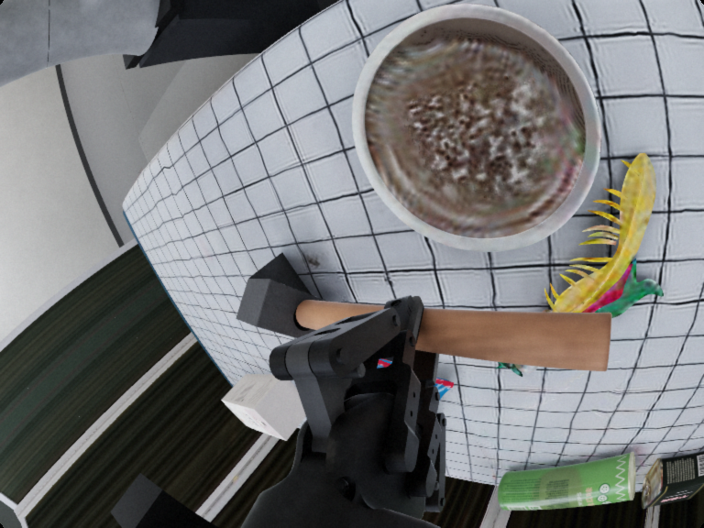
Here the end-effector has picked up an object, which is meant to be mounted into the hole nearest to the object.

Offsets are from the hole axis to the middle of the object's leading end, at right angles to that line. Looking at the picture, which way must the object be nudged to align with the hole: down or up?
Down
